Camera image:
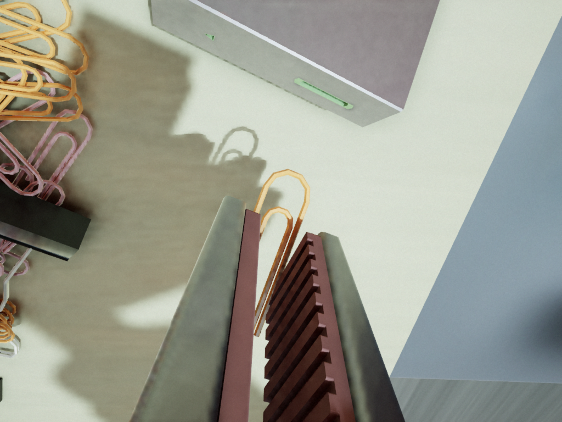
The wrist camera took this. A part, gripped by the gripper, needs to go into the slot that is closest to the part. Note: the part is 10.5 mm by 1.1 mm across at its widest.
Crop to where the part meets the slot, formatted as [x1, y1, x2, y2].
[150, 0, 460, 310]
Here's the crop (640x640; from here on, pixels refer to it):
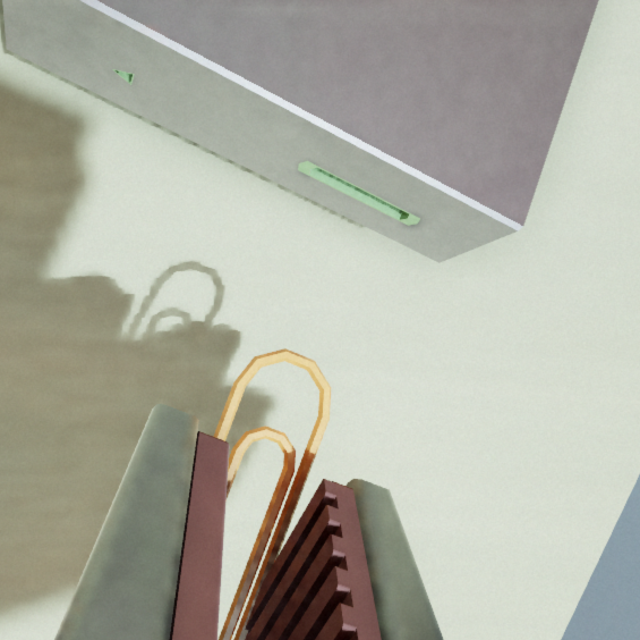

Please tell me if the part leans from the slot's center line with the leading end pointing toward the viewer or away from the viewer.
Toward

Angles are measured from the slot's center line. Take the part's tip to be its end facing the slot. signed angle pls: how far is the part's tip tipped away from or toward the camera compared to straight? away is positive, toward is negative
-5°

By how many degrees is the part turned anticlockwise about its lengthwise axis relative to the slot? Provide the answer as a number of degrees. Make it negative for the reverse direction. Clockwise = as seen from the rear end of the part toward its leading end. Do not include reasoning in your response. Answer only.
4

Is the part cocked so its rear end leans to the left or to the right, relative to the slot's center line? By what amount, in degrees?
Left, 1°

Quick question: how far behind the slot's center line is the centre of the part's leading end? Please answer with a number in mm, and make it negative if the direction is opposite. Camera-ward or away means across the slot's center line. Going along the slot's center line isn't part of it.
-1.6
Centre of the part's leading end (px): [300, 354]
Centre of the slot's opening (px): [359, 194]
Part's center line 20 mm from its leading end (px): [229, 542]
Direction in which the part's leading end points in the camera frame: [0.35, -0.94, 0.01]
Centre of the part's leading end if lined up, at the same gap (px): [301, 358]
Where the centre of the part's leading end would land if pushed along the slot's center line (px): [359, 187]
